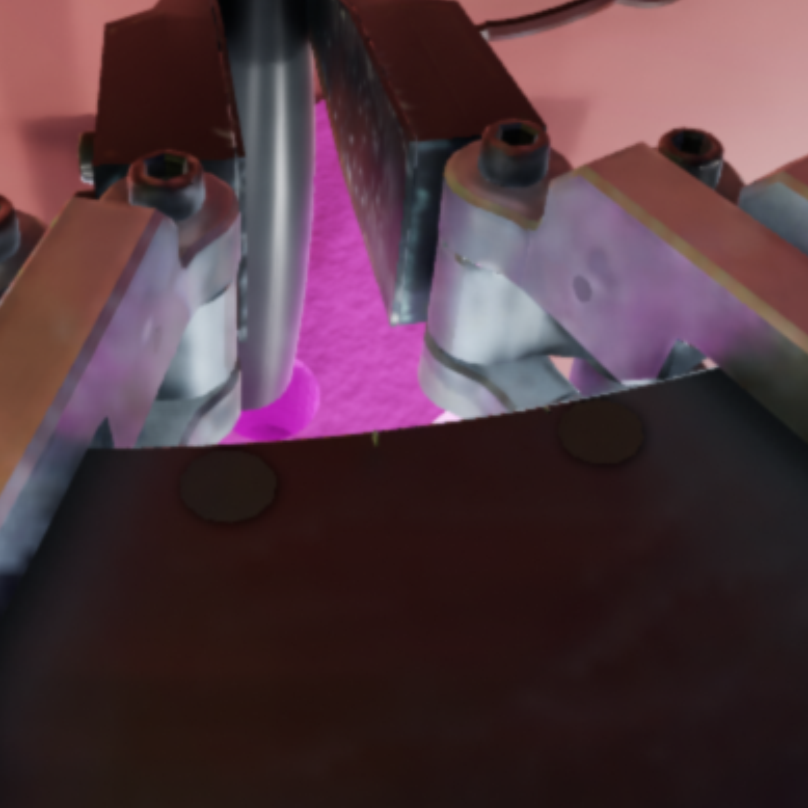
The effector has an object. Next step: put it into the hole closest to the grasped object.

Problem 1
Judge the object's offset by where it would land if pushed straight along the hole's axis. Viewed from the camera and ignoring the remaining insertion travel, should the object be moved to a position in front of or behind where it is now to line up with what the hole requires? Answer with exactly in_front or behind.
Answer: in_front
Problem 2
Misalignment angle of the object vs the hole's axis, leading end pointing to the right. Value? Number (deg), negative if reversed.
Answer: -0.5
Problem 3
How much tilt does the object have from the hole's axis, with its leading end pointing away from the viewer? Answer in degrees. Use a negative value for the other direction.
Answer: -0.1
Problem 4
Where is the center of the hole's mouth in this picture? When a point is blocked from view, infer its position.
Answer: [267, 395]
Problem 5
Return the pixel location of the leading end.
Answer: [244, 371]
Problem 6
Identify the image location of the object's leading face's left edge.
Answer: [197, 369]
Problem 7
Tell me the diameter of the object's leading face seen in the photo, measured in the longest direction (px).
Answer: 95 px
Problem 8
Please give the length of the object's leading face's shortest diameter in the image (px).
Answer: 80 px
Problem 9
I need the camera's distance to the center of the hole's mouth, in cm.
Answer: 20.8 cm
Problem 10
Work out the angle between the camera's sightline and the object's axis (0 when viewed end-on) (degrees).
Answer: 27.8°
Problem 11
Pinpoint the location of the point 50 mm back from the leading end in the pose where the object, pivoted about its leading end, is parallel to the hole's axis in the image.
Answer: [247, 235]
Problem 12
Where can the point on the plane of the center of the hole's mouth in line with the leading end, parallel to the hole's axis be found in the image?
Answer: [244, 378]
